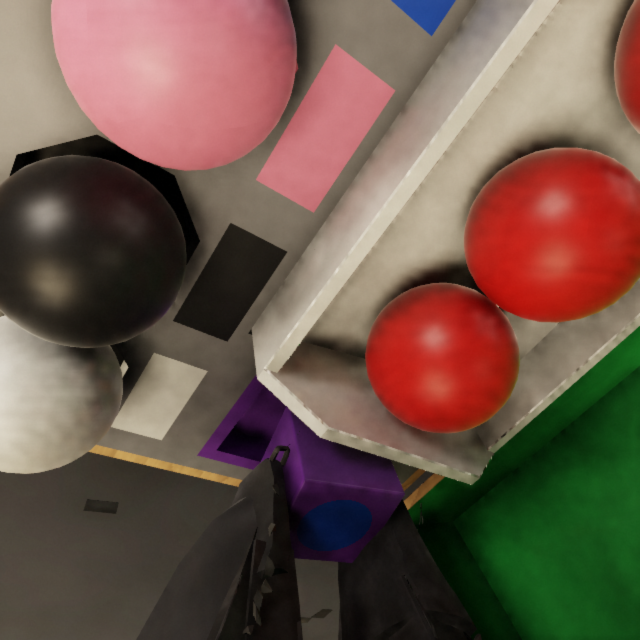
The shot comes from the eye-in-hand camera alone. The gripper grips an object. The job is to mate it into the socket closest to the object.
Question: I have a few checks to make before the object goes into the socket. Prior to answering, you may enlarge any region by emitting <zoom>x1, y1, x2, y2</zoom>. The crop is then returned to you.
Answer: <zoom>160, 270, 490, 600</zoom>
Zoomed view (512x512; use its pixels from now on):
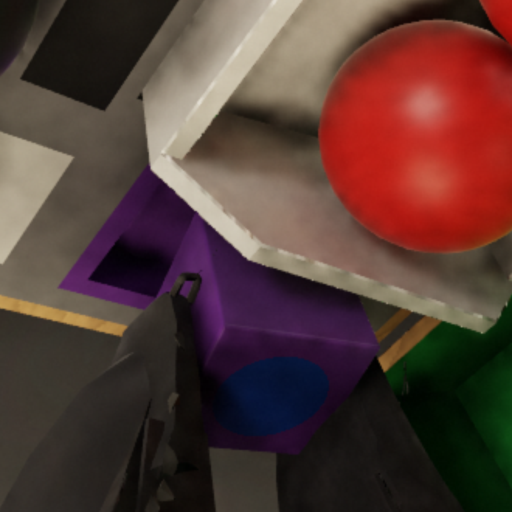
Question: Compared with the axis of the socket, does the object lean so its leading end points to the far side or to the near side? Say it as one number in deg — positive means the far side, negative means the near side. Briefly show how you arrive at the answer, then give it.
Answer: If it were straight, the object would be seen about 52° from end-on
It's seen about 46° from end-on
Its back end leans 52 - 46 = 6° to the near side, so its leading end points to the far side
Answer: 6
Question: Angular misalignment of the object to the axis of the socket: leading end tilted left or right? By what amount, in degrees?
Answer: Left, 1 degree
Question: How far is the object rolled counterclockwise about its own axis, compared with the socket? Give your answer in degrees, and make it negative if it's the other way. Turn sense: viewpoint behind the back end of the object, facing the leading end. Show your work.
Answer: Across its leading end, its midline runs from (171, 260) to (304, 283)
Matched to the socket, that would run from (177, 250) to (297, 293)
So it's rolled about 11° counterclockwise
Answer: 11
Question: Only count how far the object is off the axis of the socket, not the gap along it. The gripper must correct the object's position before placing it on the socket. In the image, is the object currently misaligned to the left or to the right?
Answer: To the right
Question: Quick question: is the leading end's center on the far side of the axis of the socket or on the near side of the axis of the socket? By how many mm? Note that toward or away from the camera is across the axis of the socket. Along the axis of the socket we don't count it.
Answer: Near side, 2.5 mm
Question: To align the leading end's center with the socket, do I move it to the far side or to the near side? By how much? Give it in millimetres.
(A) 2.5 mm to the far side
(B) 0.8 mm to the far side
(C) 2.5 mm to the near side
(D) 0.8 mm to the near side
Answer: A
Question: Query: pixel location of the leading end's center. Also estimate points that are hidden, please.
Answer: (240, 272)
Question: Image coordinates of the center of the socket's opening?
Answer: (193, 250)
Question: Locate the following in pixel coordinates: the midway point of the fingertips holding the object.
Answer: (267, 315)
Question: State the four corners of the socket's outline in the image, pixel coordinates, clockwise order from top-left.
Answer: (166, 173), (301, 223), (216, 315), (85, 278)
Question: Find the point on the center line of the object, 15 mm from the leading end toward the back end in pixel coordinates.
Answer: (260, 352)
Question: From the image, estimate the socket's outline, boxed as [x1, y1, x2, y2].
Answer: [85, 173, 301, 315]
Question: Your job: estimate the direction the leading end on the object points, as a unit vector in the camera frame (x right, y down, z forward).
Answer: [-0.19, -0.50, 0.85]
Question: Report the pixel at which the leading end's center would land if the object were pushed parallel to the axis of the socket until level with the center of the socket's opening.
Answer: (231, 232)
